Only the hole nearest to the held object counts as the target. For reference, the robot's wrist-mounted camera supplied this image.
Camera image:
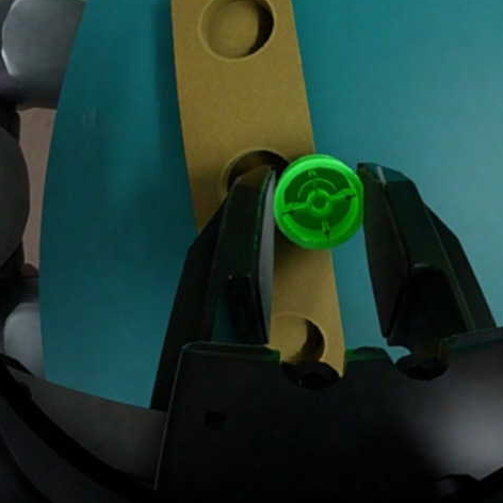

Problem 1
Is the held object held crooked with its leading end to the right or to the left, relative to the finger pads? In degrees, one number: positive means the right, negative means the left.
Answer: 0
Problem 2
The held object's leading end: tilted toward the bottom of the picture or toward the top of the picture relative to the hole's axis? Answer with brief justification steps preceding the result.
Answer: Leading end at [317, 195]
10 mm back along its center line: [319, 201]
If it were straight, that would be at [318, 198]
The difference has a component of 2.7 px toward the bottom of the picture
At about 3.35 px/mm, that's 2.7 / 3.35 = 0.8 mm
Its back end leans asin(0.8 / 10) = 5° that way, so its leading end points toward the top of the picture
Final answer: Up
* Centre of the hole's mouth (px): [259, 189]
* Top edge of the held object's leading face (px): [317, 154]
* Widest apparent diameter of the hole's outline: 79 px
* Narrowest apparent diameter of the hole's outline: 77 px
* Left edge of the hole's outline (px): [220, 189]
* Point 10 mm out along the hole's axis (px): [255, 192]
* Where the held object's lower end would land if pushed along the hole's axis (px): [316, 193]
